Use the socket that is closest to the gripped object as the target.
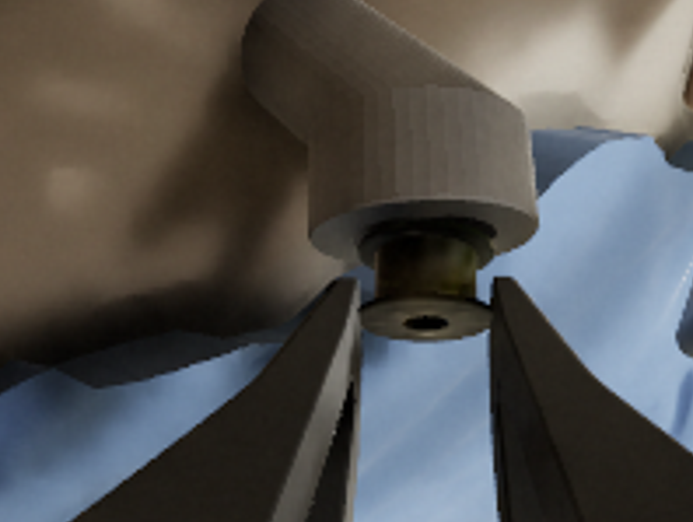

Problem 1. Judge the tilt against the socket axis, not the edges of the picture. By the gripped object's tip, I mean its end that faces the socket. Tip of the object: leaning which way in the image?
Right

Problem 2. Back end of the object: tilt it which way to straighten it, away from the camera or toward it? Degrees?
Away from the camera, 7.3°

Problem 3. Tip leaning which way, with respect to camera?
Away from the camera.

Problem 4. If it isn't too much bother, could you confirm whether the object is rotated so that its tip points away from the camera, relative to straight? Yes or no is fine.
Yes
